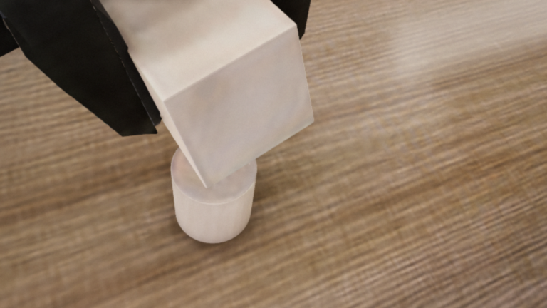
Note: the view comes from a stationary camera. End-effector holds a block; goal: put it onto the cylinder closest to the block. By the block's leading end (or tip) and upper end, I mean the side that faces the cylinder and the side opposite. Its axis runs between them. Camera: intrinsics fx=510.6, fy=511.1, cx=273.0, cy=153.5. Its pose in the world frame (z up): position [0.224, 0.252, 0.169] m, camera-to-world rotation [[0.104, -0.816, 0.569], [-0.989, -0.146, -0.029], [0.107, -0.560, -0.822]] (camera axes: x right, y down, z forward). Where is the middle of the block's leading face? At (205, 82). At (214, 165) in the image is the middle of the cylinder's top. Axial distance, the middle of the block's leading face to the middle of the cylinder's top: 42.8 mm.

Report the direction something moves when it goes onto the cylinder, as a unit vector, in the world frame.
[0.00, 0.00, -1.00]
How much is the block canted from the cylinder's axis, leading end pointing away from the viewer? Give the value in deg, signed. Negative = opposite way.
-4
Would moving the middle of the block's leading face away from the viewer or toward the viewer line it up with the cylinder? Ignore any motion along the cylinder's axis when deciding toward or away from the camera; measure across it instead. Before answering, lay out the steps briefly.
Leading end at (205, 82), cylinder at (214, 165)
Gap along the axis ≈ 42.8 mm
Pushed straight on, it lands at (205, 169)
Its miss has a component of 3.4 px toward the viewer
Scale that way ≈ 2.53 px/mm
Offset = 3.4 / 2.53 = 1.3 mm
Final answer: Away
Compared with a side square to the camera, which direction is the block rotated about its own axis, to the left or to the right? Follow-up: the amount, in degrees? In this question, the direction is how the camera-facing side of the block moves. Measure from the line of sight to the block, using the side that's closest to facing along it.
Right, 12°
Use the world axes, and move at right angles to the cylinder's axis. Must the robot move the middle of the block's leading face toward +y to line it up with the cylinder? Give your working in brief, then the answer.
Move to the right ≈ 3.0 mm, along [0.17, -0.99, 0.00]
Move away from the viewer ≈ 1.3 mm, along [0.99, 0.17, 0.00]
y: 3.0 × -0.99 + 1.3 × 0.17 = -2.7 mm
Final answer: No
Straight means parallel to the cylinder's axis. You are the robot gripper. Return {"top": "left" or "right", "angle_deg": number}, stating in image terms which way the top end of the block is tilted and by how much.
{"top": "left", "angle_deg": 16}
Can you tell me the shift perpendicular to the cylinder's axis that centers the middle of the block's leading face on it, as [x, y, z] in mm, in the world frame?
[1.8, -2.7, 0.0]
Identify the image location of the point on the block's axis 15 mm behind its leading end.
(187, 38)
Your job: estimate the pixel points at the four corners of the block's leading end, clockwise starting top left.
(115, 48), (203, 3), (317, 124), (207, 190)
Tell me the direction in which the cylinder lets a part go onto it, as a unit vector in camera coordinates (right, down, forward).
[-0.11, 0.56, 0.82]
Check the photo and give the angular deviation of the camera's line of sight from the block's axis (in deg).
48°
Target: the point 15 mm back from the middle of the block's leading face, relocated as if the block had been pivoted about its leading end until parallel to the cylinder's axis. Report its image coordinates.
(204, 39)
